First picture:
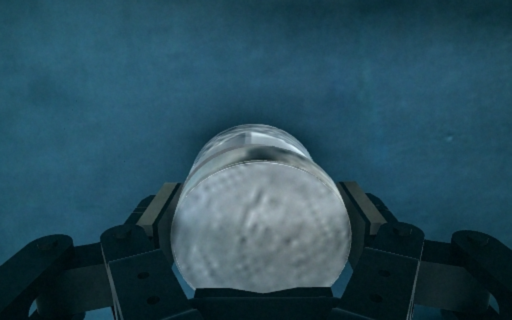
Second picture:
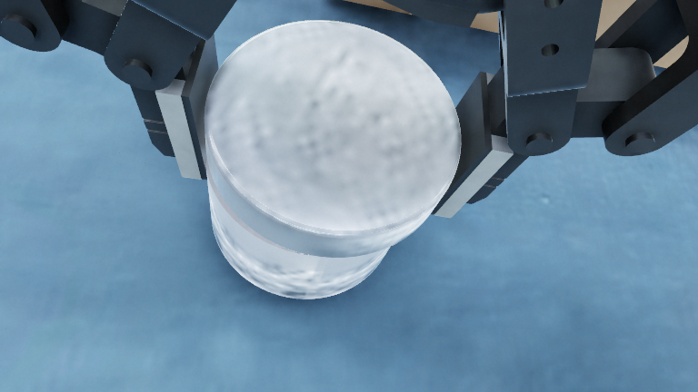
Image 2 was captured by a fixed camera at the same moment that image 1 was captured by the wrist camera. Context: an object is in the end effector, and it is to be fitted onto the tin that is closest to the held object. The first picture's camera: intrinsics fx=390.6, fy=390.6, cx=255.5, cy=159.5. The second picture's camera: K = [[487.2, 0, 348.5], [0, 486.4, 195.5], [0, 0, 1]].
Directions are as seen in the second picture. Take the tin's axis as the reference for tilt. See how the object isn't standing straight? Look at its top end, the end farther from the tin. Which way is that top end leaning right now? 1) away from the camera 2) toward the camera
2

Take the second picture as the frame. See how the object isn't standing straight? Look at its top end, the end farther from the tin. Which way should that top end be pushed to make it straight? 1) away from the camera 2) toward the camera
1

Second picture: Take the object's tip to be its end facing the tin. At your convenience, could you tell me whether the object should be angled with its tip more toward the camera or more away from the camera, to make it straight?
Toward

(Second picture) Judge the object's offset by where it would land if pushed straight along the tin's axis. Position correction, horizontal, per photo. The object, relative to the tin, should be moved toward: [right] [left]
Left

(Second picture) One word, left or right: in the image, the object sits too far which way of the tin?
right
